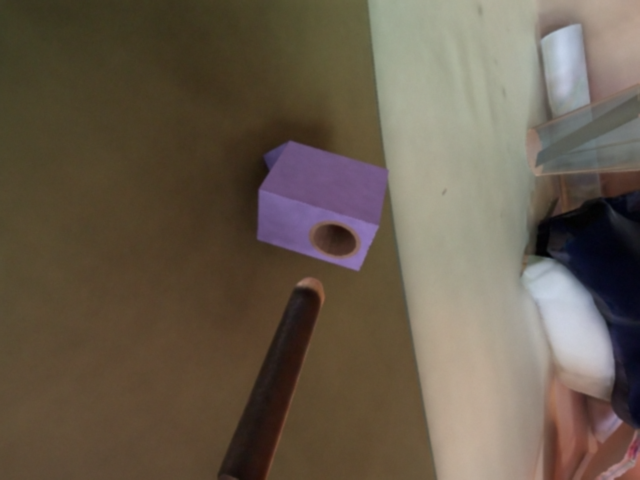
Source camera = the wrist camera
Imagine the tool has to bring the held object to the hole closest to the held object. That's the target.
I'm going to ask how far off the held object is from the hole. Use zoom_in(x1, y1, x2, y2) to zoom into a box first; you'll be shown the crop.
zoom_in(200, 190, 460, 450)
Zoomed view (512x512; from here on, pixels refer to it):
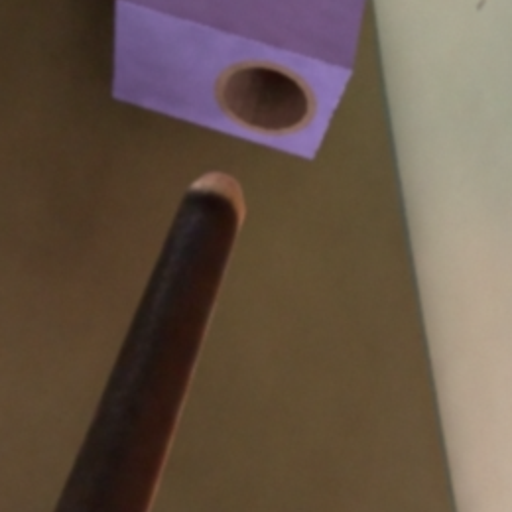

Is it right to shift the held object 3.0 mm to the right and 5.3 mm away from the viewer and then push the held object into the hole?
Not yet. That move goes the wrong way. Shift the held object 3.0 mm to the right and 5.3 mm toward the viewer. Then guide it straight in.
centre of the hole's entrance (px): (264, 99)
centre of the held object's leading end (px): (220, 184)
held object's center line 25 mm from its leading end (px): (175, 308)
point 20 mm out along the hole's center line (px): (240, 178)
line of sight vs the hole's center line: 47°
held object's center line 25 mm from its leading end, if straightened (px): (179, 310)
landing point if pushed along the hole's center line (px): (245, 111)
